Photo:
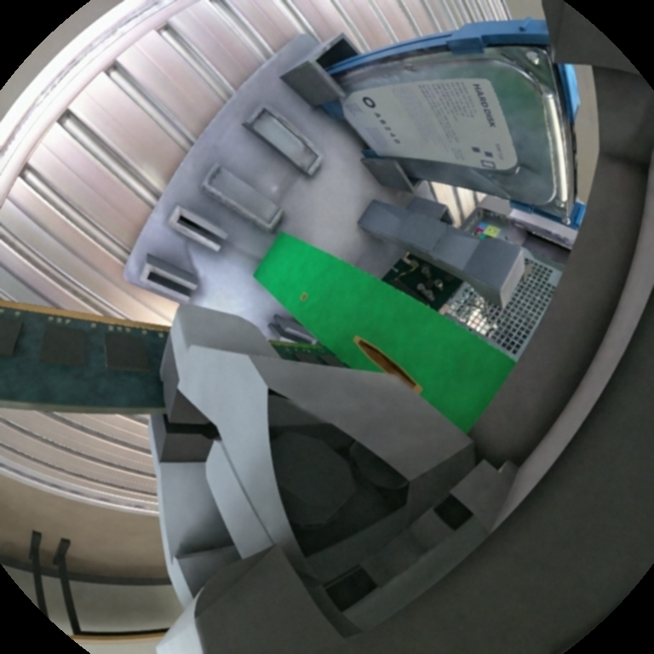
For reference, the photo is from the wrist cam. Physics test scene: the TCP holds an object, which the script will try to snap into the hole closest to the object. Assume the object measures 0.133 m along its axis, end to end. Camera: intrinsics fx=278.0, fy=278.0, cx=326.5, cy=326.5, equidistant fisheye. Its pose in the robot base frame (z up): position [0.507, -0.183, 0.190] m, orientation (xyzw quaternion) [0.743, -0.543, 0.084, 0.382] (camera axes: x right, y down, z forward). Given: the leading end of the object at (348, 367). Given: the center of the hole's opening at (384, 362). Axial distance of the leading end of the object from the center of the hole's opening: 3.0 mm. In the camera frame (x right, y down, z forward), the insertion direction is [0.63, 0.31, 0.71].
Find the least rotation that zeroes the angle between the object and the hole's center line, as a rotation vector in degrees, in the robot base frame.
[-9, 2, -8]
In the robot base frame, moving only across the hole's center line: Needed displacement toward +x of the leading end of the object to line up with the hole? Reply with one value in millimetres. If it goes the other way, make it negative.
10.2
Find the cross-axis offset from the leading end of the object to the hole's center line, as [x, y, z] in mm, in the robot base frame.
[10.2, -2.4, 10.5]
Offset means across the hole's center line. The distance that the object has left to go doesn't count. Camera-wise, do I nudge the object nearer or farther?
nearer
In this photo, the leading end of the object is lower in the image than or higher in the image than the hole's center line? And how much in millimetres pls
lower, 7.0 mm
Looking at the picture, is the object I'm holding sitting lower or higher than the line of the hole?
lower
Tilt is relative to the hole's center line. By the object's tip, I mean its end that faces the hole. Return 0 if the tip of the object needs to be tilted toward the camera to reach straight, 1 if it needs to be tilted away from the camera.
0
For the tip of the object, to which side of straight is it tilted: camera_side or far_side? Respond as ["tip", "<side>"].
["tip", "far_side"]
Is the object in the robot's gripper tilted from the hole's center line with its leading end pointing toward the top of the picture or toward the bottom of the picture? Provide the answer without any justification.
up
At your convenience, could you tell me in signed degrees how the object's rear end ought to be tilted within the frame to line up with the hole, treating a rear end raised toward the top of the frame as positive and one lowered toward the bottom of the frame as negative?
+10°
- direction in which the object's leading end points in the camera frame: [0.61, 0.12, 0.78]
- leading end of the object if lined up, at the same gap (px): (381, 360)
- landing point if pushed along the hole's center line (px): (352, 368)
